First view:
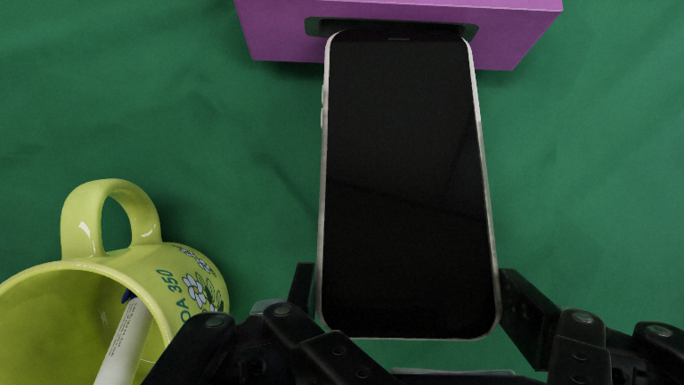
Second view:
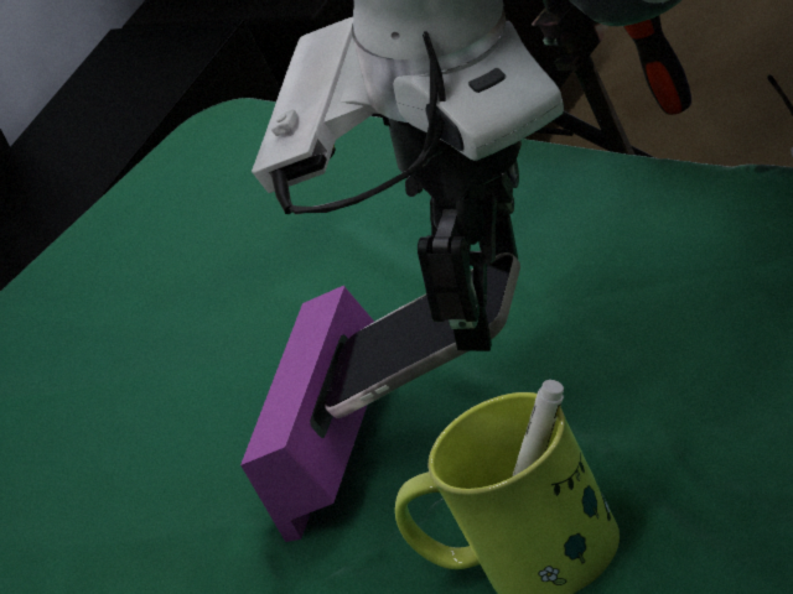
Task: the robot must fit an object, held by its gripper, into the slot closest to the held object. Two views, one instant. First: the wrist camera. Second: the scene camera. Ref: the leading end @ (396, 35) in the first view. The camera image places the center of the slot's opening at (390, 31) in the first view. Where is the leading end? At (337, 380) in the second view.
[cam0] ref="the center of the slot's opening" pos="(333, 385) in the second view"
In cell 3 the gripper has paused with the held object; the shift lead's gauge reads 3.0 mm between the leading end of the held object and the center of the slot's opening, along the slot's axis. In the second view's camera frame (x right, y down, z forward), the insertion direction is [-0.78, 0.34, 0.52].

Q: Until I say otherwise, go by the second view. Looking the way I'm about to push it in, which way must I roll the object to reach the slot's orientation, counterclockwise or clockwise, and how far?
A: Clockwise, 2°.

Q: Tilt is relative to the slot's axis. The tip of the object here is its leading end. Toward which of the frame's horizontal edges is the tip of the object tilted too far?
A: Toward the bottom edge

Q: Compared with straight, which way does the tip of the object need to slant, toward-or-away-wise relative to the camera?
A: Toward the camera

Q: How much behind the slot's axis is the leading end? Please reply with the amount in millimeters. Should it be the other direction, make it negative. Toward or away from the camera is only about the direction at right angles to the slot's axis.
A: 2

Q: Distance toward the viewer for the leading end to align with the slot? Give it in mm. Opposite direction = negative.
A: 2

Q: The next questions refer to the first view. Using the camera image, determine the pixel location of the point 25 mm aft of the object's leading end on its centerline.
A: (398, 75)

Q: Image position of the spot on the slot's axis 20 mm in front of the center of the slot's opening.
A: (391, 64)

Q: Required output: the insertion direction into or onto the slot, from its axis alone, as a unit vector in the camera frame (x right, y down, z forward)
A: [0.02, -0.97, 0.25]

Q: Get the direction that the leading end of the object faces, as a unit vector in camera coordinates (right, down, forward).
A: [0.02, -0.94, 0.33]

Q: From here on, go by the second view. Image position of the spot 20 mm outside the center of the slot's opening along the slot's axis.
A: (357, 375)

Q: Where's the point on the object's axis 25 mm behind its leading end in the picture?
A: (365, 366)

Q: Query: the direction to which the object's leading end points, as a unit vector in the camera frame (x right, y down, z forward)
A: [-0.73, 0.39, 0.56]

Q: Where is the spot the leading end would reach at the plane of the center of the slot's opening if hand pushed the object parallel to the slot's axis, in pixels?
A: (334, 382)

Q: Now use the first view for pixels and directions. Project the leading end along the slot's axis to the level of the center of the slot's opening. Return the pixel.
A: (396, 30)

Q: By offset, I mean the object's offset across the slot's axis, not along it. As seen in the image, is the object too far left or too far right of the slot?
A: Too far right

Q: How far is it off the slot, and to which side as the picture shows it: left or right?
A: 3 mm to the right

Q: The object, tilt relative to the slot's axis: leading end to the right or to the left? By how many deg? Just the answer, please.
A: 0 deg
